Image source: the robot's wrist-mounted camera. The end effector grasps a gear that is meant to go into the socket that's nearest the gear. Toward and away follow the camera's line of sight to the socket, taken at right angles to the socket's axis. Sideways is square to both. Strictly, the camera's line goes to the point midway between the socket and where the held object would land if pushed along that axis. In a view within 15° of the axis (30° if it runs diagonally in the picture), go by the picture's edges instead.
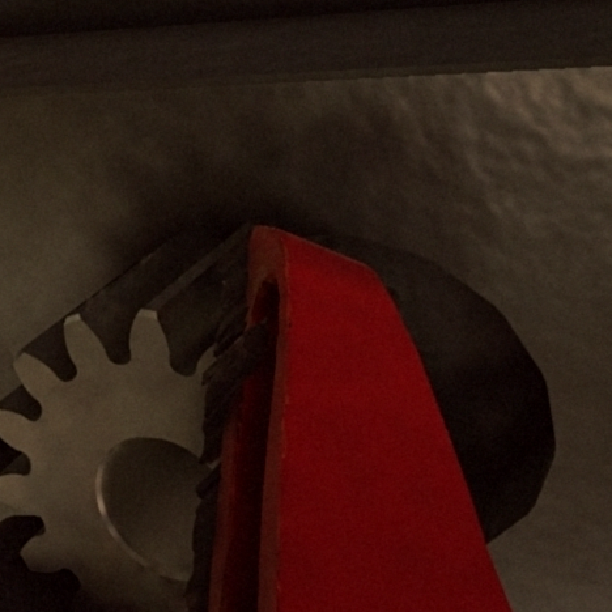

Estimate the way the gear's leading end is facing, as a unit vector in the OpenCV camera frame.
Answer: [0.39, -0.28, 0.87]
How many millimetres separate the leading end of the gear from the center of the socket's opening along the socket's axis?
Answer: 4.1 mm
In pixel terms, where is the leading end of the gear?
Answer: (274,387)
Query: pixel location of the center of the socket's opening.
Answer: (361,404)
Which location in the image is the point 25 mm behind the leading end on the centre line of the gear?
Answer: (165,509)
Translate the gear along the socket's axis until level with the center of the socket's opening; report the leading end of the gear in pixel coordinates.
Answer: (287,366)
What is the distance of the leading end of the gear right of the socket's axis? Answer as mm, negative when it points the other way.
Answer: -9.7
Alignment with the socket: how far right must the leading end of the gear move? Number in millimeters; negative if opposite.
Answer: 9.7
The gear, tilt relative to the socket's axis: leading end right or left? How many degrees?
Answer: Right, 5.7°
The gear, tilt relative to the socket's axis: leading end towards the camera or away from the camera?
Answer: Away
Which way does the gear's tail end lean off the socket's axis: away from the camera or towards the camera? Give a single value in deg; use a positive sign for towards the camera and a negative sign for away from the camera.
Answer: 4.8
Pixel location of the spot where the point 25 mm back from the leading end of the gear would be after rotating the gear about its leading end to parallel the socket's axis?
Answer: (179,536)
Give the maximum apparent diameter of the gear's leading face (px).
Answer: 372 px
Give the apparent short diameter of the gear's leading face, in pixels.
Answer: 291 px
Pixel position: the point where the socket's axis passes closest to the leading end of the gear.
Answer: (350,426)
